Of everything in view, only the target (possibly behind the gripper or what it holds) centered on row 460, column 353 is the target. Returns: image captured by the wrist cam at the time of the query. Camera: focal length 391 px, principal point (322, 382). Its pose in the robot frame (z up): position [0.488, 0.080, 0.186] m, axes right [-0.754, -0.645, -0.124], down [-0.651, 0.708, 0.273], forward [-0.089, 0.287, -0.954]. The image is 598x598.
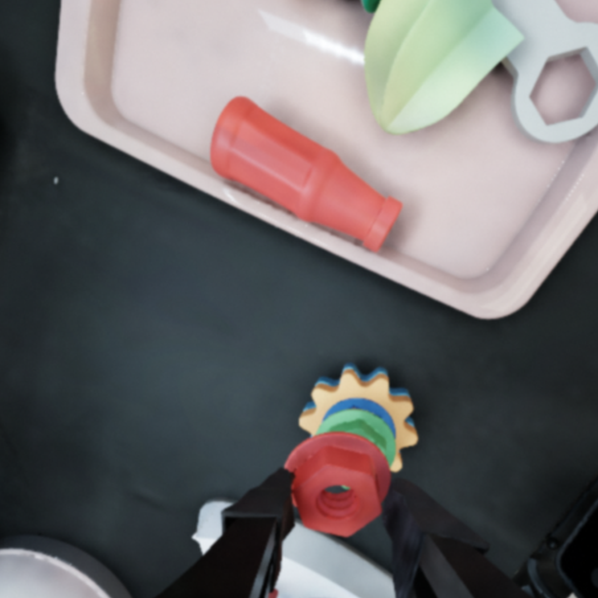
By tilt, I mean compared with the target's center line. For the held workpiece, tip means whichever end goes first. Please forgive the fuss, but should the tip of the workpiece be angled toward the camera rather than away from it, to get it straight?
No
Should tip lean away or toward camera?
away
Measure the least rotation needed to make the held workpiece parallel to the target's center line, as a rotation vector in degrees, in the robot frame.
[1, 10, 0]
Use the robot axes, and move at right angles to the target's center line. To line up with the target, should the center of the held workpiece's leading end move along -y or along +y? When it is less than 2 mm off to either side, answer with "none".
+y
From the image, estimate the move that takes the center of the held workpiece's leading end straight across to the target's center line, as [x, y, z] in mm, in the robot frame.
[-8.0, 3.0, 0.0]
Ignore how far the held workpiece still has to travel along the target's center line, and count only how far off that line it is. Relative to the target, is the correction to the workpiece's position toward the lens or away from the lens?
Away from the lens
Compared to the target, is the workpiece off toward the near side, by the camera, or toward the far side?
Toward the near side, 7.0 mm.
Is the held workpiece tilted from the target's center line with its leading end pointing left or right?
left
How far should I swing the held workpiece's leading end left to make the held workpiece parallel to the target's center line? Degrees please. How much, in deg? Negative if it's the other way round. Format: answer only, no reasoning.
-7
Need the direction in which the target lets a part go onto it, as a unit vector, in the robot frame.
[0.00, 0.00, -1.00]
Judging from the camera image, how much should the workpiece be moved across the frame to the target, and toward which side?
5.0 mm toward the right
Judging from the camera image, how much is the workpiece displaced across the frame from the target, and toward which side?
5.0 mm toward the left
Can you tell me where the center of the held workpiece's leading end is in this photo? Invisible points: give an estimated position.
(336, 476)
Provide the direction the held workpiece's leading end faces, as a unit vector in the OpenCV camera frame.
[0.01, -0.40, 0.92]
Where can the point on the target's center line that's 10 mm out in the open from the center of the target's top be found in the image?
(351, 473)
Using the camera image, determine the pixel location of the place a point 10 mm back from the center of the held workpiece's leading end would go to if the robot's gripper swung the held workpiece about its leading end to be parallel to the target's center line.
(333, 493)
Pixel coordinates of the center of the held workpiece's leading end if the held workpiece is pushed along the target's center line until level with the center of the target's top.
(342, 442)
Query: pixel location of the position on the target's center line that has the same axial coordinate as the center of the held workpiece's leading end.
(349, 497)
